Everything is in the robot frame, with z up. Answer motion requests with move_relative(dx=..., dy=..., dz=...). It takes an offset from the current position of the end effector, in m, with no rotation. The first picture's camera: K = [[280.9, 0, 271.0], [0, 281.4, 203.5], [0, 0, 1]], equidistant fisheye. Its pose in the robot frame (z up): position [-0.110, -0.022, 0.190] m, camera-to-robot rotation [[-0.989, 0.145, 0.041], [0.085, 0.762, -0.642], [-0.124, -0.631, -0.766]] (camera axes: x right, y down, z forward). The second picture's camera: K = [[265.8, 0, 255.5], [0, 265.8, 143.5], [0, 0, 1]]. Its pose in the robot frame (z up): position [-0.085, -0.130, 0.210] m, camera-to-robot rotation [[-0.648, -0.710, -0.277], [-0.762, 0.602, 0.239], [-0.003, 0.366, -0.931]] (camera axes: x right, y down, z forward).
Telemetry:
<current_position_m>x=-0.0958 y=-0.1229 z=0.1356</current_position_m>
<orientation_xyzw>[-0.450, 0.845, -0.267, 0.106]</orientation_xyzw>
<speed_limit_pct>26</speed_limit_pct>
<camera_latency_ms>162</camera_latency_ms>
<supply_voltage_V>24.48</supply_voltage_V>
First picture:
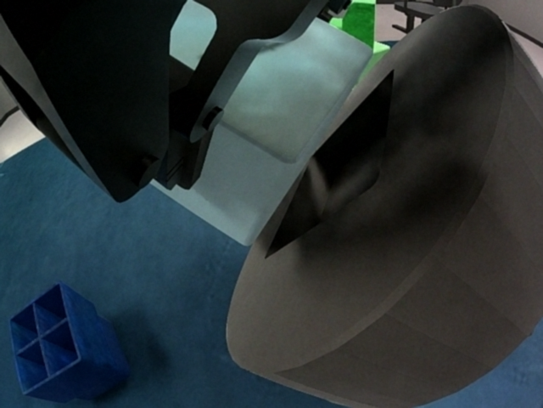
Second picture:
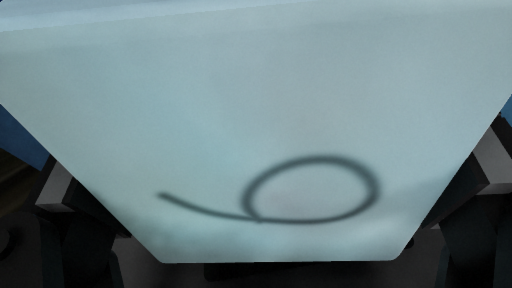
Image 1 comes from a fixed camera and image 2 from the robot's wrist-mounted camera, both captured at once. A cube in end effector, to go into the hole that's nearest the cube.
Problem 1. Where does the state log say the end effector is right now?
x=-0.0958 y=-0.1229 z=0.1356
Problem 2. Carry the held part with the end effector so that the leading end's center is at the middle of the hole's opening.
move_relative(dx=-0.0086, dy=-0.0015, dz=-0.0081)
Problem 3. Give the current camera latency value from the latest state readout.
162 ms
